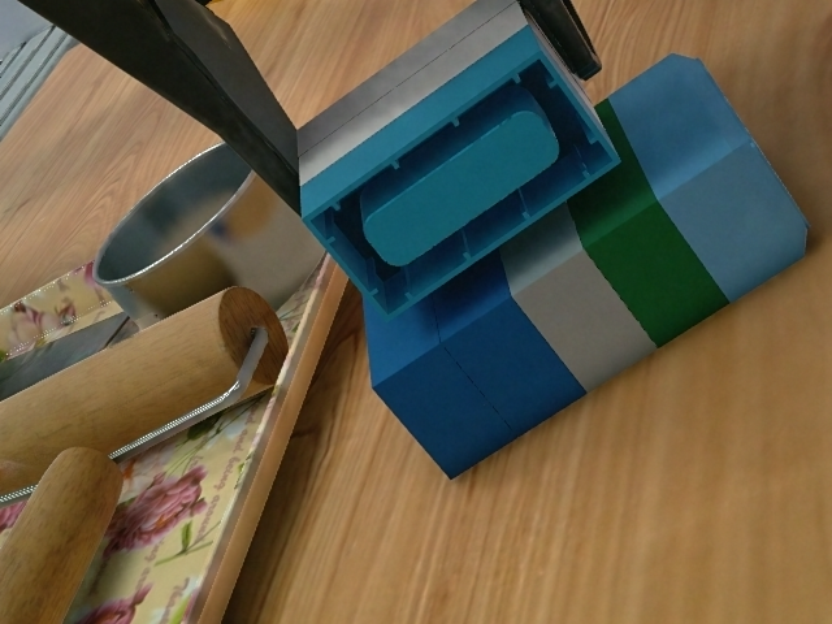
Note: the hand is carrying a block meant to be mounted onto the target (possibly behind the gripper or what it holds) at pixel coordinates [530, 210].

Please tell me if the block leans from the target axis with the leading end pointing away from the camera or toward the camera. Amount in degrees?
1 deg toward
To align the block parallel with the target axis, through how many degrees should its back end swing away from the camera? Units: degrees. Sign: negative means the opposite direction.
-1
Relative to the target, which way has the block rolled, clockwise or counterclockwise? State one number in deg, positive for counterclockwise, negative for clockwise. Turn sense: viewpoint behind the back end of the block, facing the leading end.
1
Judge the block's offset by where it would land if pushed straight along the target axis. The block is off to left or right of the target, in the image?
Left
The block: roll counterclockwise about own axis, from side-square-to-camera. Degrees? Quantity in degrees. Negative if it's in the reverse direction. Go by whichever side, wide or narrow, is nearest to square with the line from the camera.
-8
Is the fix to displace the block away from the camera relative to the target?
No
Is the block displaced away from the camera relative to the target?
Yes
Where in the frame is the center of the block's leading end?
[487, 193]
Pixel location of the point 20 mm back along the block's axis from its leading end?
[438, 130]
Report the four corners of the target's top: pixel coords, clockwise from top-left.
[357, 263], [677, 47], [739, 146], [370, 389]
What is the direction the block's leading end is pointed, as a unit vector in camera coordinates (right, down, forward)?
[0.58, 0.71, 0.40]
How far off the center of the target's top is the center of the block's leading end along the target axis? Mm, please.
8.4 mm
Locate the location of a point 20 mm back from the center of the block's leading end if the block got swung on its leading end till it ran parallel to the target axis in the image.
[439, 130]
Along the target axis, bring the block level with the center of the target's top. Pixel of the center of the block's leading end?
[506, 219]
